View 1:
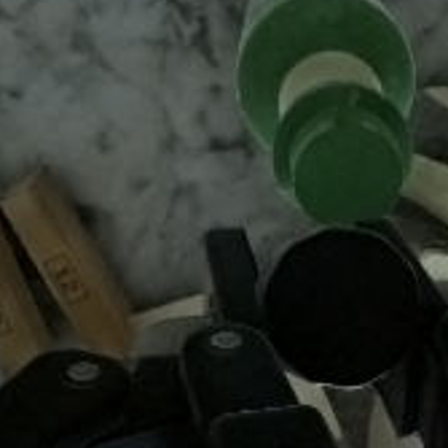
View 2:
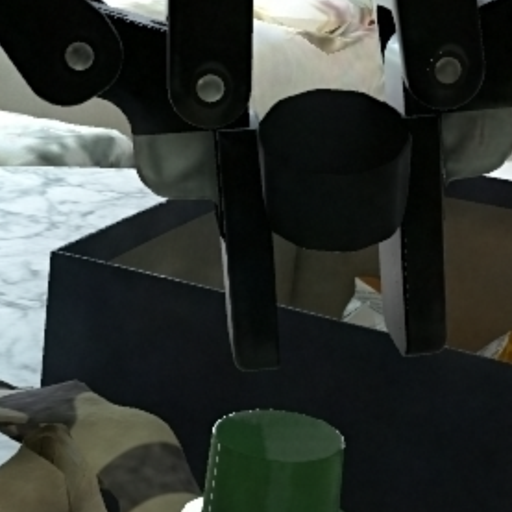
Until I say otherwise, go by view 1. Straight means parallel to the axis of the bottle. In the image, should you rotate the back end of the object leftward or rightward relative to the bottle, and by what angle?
Leftward, 12°
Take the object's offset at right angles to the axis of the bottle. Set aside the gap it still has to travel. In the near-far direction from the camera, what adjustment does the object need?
Move it nearer the camera.
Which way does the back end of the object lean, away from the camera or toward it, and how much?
Toward the camera, 23 degrees.
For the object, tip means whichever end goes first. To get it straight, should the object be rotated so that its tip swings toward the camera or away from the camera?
Toward the camera
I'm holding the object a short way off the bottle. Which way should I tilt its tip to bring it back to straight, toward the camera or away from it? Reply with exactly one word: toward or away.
toward
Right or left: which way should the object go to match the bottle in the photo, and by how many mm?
Right, 7.1 mm
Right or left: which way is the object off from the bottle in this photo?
It's off to the left.
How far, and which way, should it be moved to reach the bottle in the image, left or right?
7.1 mm right
